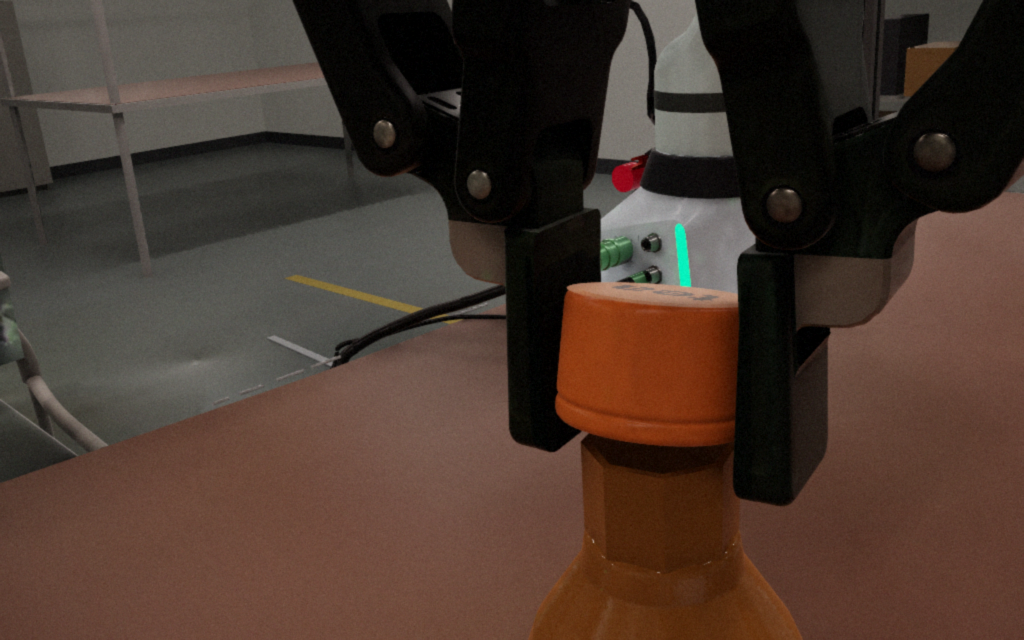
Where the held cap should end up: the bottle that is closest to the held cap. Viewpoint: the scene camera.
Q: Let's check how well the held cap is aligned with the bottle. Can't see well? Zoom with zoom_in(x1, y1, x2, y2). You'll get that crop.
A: zoom_in(510, 220, 870, 580)
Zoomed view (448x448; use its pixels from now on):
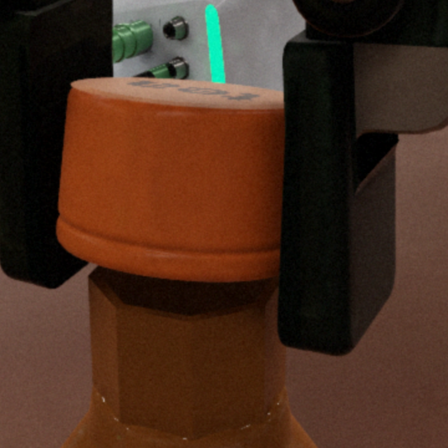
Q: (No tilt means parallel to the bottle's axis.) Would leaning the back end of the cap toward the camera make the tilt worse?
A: No
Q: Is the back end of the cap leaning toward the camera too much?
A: No
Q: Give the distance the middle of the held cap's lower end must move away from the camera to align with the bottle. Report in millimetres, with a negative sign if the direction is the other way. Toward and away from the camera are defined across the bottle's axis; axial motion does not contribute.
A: 2
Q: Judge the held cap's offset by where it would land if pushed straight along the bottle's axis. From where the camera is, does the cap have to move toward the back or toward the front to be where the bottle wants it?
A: back
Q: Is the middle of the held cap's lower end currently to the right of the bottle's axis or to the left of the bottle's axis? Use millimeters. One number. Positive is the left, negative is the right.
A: 1
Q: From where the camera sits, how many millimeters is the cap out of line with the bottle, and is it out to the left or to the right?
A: 1 mm, to the left
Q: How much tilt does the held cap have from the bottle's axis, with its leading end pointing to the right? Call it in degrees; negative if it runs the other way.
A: -5.6
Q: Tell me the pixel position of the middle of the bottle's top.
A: [186, 274]
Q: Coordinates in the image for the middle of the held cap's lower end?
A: [175, 250]
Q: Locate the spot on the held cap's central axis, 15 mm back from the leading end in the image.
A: [185, 136]
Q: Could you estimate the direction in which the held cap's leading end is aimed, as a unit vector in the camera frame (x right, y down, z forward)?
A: [-0.06, 0.99, 0.15]
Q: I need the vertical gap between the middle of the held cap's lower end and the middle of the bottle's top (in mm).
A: 5
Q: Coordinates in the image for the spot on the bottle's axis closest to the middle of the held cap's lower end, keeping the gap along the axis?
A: [185, 243]
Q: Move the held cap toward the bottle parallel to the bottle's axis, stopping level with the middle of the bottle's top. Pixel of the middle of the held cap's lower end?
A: [176, 282]
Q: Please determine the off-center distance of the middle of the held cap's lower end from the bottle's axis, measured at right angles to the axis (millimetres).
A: 3
